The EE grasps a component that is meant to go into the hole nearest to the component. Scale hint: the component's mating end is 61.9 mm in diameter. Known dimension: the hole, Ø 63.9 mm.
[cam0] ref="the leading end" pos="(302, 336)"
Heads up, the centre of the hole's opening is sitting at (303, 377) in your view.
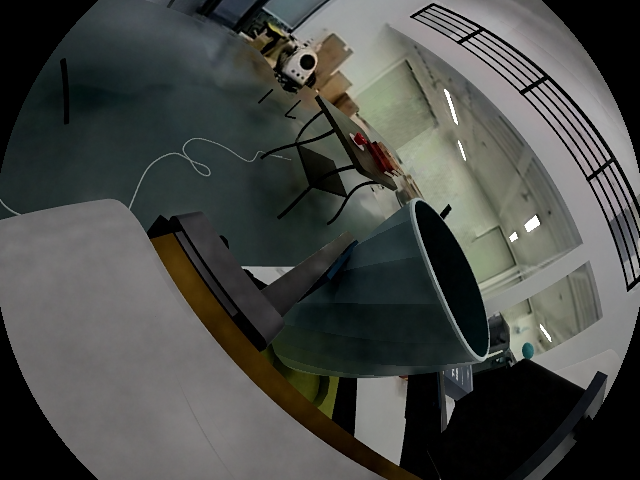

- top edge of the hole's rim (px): (296, 341)
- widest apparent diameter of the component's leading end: 71 px
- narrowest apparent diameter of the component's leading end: 58 px
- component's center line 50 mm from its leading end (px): (347, 322)
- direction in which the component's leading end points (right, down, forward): [-0.63, 0.48, 0.61]
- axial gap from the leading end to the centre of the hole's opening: 13.9 mm
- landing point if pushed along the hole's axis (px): (291, 339)
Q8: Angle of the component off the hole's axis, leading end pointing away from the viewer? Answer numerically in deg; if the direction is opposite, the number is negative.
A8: +6
